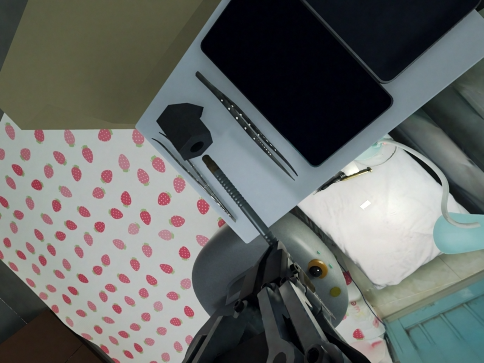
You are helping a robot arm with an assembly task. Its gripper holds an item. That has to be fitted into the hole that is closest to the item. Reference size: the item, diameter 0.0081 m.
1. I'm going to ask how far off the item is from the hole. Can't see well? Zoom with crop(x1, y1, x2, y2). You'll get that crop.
crop(160, 100, 260, 200)
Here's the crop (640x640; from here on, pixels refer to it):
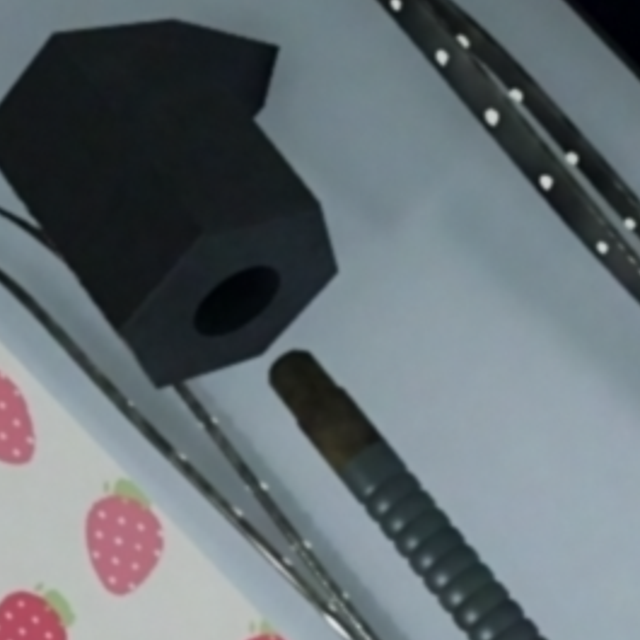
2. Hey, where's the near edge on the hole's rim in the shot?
(221, 281)
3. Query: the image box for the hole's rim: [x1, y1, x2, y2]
[193, 265, 279, 336]
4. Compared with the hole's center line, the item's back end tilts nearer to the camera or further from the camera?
Further
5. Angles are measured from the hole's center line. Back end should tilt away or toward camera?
toward
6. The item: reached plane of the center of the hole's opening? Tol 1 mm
No
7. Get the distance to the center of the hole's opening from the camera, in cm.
17.7 cm
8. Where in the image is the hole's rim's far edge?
(251, 320)
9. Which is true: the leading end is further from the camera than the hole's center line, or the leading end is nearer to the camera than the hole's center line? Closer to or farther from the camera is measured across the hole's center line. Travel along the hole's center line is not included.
Further
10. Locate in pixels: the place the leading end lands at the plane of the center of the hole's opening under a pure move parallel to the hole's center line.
(255, 322)
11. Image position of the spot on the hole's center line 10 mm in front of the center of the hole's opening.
(279, 357)
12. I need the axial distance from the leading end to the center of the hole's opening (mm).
7
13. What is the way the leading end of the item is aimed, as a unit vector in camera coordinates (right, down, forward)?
[-0.63, -0.76, 0.16]
